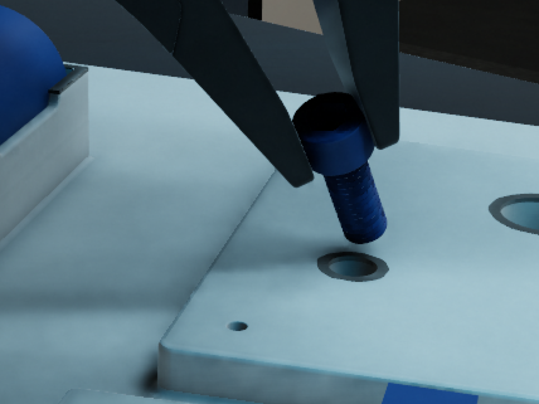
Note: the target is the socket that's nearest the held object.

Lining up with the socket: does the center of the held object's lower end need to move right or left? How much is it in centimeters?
Left, 0.19 cm

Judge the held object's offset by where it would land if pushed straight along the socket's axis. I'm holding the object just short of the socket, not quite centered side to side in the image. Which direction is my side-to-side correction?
Leftward.

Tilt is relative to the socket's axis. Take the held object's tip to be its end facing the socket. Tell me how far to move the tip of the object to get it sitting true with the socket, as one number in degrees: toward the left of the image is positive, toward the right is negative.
16°

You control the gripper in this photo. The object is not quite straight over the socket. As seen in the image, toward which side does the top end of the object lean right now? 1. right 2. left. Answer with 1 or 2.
2

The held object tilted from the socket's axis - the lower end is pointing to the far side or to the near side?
Far side

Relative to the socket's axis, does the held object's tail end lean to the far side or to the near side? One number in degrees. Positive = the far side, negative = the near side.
-25

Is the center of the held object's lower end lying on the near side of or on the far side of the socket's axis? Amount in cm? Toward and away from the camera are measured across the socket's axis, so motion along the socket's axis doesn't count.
Far side, 0.81 cm

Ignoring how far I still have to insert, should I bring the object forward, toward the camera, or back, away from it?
I should bring it forward.
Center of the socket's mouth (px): (352, 266)
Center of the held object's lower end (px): (366, 229)
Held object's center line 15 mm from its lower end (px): (346, 172)
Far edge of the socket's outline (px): (353, 256)
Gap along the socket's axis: 0.40 cm
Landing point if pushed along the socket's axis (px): (364, 248)
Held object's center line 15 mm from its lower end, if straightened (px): (372, 152)
